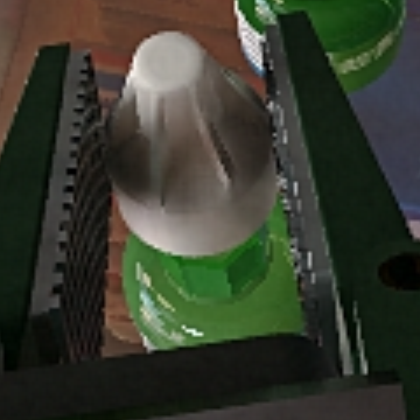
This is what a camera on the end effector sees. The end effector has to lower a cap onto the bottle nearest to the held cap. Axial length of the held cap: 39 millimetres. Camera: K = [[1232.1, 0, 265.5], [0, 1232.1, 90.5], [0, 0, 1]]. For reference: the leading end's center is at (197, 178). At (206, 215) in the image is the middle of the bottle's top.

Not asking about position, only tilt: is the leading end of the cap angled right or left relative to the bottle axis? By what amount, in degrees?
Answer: 0 deg
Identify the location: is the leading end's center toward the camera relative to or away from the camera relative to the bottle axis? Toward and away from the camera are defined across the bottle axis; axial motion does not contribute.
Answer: toward
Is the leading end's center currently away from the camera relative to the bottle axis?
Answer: no
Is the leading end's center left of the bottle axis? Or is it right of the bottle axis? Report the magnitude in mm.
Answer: 0.1 mm right
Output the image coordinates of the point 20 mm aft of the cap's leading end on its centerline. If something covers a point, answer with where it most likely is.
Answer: (184, 123)
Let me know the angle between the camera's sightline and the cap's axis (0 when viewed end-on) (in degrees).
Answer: 25
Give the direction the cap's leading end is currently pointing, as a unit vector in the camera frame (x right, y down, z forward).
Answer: [0.05, 0.47, 0.88]
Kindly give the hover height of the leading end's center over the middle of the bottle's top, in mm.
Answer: 26.9
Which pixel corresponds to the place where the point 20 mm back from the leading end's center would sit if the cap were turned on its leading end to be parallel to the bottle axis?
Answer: (182, 123)
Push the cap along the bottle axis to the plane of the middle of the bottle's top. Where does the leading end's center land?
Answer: (213, 240)
